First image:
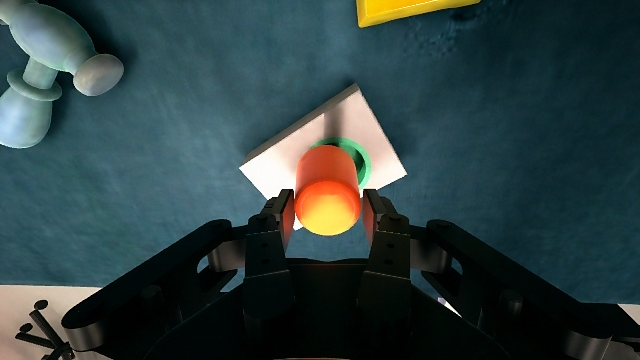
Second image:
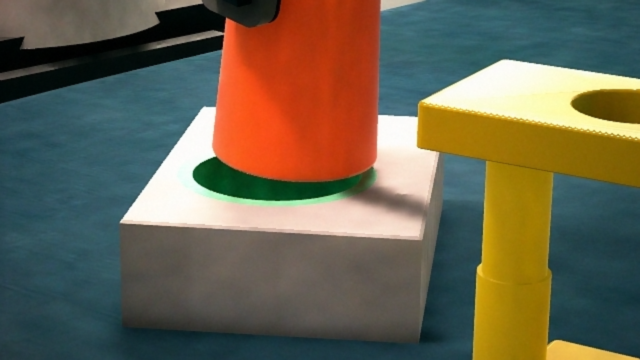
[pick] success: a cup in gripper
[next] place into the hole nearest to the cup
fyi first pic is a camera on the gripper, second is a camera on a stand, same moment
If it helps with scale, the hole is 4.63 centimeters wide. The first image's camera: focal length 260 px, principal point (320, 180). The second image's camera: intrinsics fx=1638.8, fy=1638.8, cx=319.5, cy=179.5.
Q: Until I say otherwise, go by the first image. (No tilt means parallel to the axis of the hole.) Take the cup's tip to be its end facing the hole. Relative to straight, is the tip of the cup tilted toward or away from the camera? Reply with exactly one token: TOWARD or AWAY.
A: AWAY

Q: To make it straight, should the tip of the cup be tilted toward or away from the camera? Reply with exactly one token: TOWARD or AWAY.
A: TOWARD

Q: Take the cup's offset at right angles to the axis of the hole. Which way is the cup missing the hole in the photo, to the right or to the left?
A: It's missing it to the left.

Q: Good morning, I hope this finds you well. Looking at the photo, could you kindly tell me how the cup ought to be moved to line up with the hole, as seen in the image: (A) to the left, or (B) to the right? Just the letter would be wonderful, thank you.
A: B
